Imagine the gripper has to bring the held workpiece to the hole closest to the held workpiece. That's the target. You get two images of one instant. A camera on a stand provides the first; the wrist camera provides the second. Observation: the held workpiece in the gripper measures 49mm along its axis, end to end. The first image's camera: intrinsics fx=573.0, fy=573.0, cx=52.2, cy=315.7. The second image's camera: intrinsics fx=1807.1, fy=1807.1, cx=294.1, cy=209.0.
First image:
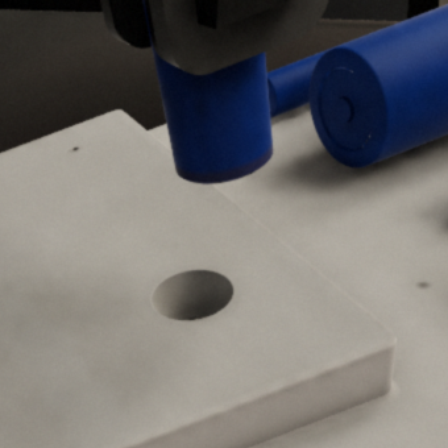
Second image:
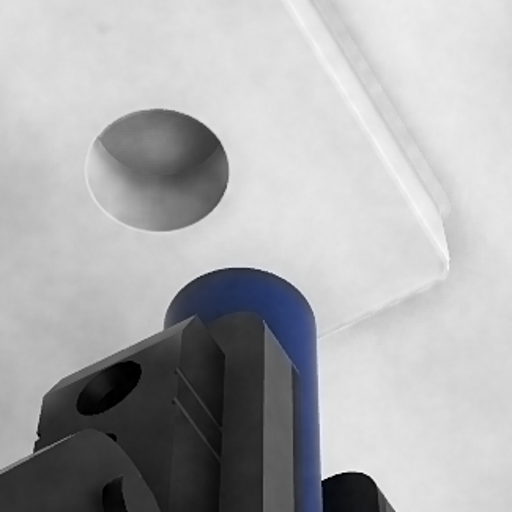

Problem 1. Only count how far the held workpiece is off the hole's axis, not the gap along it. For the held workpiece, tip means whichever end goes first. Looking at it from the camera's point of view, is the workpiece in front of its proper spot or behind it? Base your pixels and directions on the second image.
behind
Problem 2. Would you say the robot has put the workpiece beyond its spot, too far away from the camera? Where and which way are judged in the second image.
Yes
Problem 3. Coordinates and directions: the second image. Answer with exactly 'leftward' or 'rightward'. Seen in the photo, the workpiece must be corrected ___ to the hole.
leftward
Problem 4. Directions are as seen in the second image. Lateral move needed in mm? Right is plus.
-9.5 mm
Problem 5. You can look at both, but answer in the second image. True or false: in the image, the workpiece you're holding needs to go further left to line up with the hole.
True
